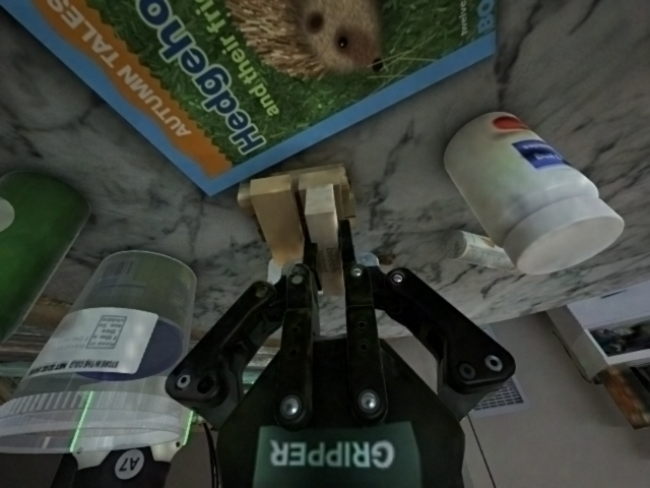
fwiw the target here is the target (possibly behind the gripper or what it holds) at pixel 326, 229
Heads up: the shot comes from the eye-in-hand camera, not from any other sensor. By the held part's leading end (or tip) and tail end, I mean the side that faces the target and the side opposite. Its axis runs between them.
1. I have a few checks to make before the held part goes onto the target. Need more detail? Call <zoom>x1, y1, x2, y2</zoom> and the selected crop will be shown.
<zoom>230, 120, 400, 290</zoom>
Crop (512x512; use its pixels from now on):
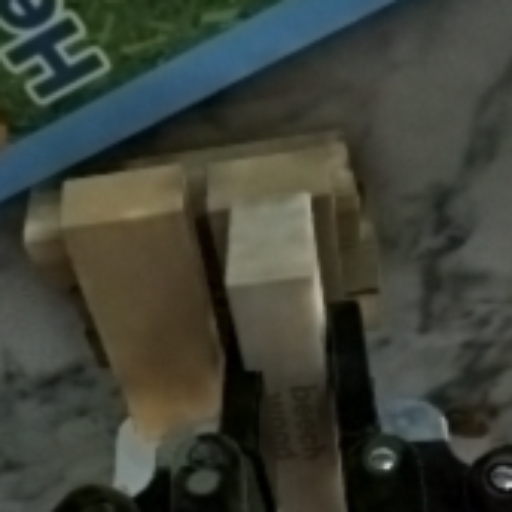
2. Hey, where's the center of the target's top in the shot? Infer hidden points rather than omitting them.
(291, 330)
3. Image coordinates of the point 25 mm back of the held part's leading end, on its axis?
(294, 424)
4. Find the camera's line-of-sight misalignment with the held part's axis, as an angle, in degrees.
43°
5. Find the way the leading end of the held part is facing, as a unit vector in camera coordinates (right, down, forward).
[0.00, -0.71, 0.71]
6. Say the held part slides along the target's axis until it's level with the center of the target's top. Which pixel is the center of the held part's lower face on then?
(290, 317)
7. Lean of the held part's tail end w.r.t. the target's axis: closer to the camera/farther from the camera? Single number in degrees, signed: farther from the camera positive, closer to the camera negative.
-6
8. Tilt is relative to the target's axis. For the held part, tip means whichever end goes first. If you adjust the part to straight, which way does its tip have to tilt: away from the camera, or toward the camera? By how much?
Toward the camera, 6 degrees
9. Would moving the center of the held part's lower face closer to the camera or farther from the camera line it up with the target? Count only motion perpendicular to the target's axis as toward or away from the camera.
Farther
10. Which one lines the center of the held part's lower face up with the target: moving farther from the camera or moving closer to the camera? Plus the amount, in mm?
Farther, 4.5 mm
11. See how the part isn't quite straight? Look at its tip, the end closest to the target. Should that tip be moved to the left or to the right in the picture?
Left
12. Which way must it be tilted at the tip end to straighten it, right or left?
left
